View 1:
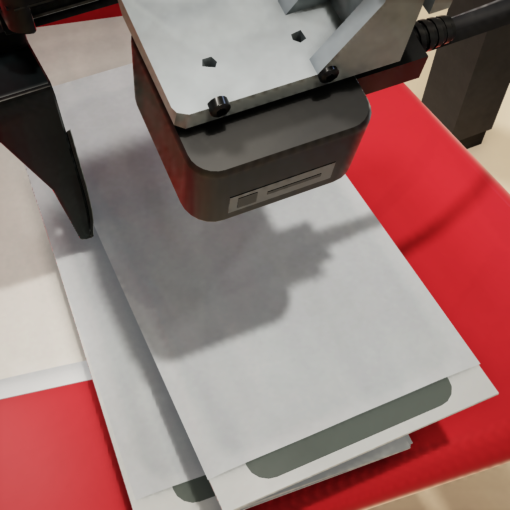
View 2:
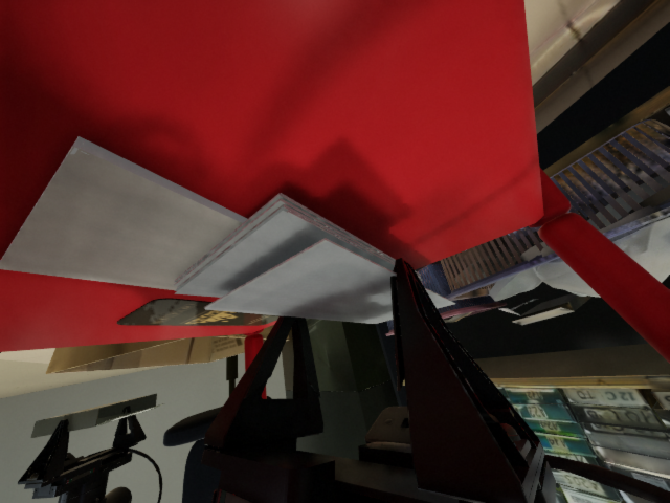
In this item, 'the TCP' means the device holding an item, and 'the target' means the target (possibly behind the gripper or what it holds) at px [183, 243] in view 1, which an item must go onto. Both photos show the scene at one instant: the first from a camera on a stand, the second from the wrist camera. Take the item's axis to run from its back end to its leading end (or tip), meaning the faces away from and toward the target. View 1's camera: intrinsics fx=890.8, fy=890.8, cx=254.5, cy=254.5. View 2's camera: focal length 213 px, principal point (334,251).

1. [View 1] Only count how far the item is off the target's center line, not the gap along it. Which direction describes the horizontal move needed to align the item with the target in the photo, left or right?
Left

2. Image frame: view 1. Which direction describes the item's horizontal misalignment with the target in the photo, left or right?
Right

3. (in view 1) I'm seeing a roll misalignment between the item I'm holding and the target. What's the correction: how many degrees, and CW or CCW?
3° CW

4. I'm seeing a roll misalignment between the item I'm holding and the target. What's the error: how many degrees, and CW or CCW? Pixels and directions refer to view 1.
3° CCW

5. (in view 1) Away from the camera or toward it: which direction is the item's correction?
Away from the camera.

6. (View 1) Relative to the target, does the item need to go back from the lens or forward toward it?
Back from the lens, 3.9 mm.

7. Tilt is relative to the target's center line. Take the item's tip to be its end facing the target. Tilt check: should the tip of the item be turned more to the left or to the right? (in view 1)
left

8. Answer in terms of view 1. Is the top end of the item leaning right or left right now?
Left

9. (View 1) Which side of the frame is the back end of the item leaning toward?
Left

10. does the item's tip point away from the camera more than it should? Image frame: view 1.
no

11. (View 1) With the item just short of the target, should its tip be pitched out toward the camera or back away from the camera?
Back away from the camera

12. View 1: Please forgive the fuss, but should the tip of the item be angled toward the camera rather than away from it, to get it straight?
No
